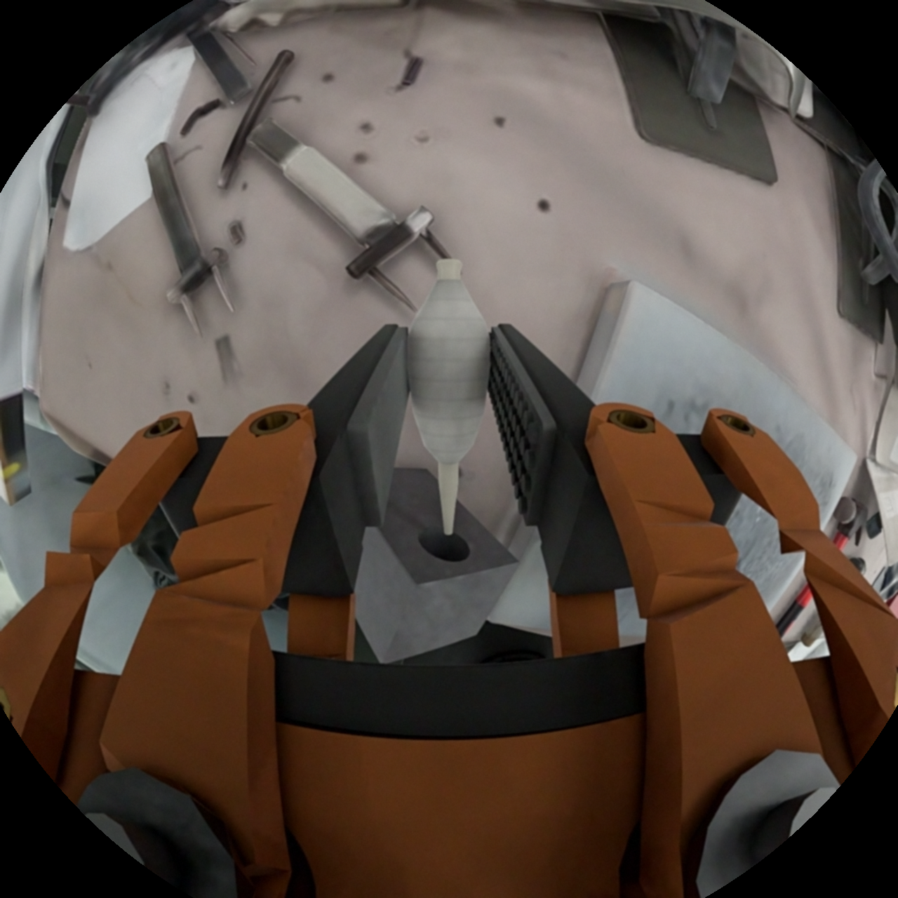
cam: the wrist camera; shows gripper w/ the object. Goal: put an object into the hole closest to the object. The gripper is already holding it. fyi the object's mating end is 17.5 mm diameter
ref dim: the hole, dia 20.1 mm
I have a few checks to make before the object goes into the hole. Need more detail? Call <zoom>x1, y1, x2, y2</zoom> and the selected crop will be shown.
<zoom>280, 330, 590, 640</zoom>
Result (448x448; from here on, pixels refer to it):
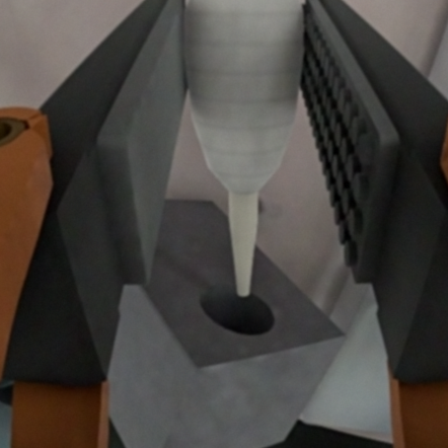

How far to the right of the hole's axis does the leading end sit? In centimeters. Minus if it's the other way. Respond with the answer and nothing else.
-0.03

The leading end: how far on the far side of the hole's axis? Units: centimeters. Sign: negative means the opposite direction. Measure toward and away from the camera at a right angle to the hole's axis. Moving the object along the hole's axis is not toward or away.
0.08

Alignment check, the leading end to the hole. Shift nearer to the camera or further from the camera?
nearer

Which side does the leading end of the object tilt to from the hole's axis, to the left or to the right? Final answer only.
right

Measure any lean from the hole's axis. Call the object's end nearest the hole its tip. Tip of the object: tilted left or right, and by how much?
Right by 19°

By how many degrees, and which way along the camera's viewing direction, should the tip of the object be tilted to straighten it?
5° toward the camera

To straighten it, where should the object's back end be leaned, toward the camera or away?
It should be leaned away from the camera.
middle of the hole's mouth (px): [237, 308]
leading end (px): [243, 293]
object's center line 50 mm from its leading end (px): [244, 91]
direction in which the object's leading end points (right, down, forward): [0.00, 0.93, 0.36]
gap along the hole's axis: 0.44 cm
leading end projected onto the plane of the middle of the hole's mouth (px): [237, 306]
